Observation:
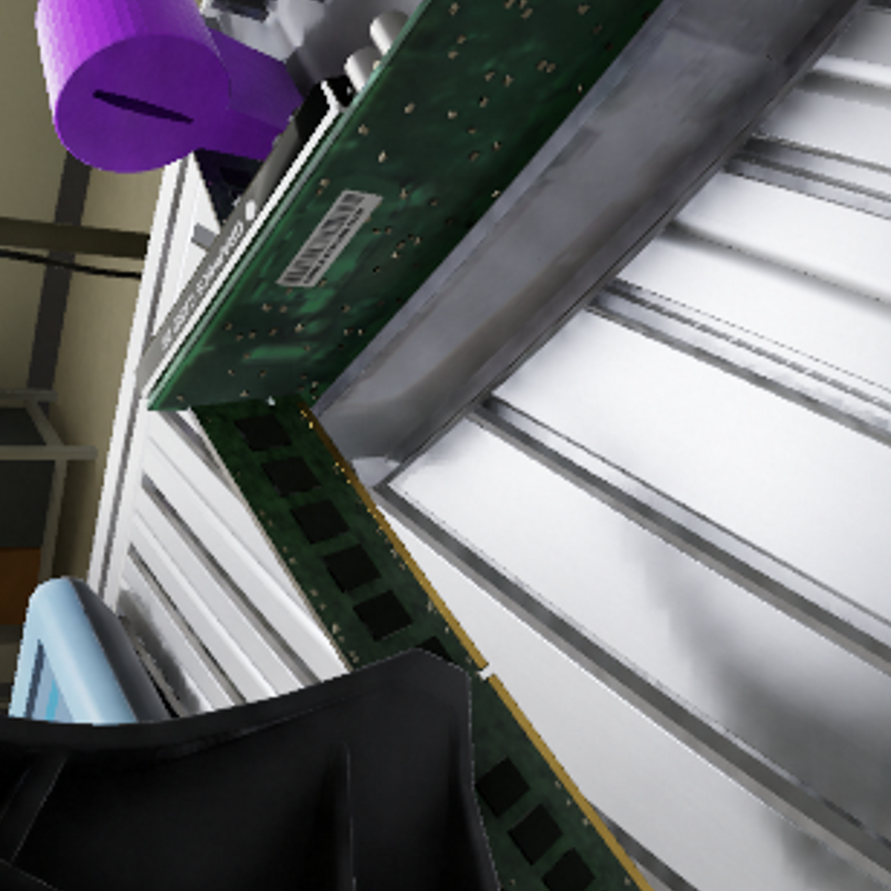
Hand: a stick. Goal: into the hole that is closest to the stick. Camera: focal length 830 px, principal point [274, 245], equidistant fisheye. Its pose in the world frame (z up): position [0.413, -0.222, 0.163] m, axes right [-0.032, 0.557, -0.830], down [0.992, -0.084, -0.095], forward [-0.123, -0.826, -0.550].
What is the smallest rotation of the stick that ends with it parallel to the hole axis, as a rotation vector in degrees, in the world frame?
[6, -9, -6]
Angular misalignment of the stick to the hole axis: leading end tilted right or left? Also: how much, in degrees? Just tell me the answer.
12 degrees left
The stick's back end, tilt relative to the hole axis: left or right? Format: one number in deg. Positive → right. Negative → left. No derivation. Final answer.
12
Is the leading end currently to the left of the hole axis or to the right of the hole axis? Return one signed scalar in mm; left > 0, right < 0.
-0.8
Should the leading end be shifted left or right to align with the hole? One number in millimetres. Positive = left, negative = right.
0.8
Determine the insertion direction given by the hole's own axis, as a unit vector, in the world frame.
[-0.80, -0.60, 0.00]
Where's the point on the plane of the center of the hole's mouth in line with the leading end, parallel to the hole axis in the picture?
[147, 108]
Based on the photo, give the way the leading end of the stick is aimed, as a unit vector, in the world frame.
[-0.72, -0.67, 0.19]
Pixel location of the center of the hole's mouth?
[144, 108]
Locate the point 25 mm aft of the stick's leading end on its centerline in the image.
[309, 498]
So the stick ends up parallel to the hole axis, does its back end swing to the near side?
yes
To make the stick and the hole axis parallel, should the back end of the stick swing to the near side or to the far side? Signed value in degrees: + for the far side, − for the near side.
-2
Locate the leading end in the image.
[246, 401]
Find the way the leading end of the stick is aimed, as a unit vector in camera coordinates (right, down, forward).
[-0.50, -0.68, 0.54]
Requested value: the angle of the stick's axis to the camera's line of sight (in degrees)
65
